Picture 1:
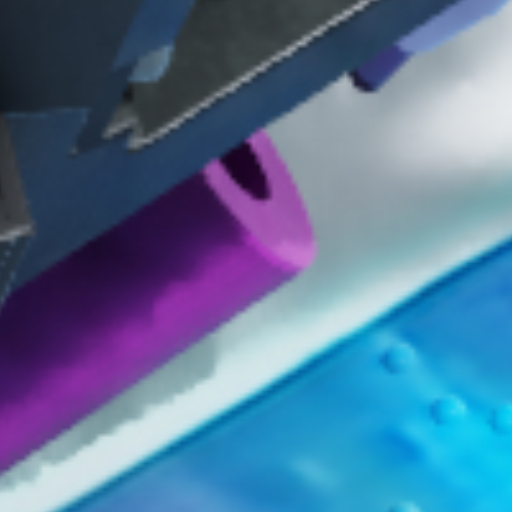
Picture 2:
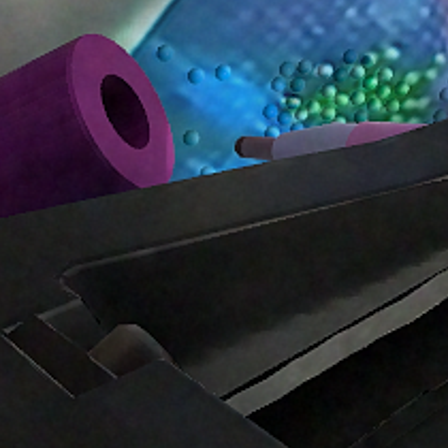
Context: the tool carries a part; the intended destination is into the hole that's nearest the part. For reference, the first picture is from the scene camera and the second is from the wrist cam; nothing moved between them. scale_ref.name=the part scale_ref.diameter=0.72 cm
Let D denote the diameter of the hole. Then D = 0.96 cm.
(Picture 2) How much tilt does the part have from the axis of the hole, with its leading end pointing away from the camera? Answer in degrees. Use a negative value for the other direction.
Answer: 22.3
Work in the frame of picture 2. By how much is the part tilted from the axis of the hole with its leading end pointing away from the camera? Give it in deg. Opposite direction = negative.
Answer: 22.3
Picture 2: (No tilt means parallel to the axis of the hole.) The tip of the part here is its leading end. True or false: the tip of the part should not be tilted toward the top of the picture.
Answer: True
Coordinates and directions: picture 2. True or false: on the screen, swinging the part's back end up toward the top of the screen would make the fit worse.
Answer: False
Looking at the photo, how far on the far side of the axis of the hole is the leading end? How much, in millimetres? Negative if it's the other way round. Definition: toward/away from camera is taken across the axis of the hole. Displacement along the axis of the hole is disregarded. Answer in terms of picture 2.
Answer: -3.1
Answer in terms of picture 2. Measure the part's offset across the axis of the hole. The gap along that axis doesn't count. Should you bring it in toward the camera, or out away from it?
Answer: Out away from it
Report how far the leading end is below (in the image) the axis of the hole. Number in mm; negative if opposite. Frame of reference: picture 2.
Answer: 9.1
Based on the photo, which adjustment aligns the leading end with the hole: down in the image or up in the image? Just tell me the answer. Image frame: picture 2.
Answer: up
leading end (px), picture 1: (362, 79)
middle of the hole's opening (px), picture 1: (227, 142)
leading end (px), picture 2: (240, 146)
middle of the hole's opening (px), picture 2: (125, 111)
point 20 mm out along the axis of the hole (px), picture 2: (270, 42)
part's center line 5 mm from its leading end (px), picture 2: (275, 149)
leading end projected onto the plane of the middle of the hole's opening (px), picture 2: (148, 186)
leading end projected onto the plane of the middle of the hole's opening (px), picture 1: (209, 182)
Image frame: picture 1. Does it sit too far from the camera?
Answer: No.
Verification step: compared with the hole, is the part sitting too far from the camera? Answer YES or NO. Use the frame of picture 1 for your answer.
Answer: NO
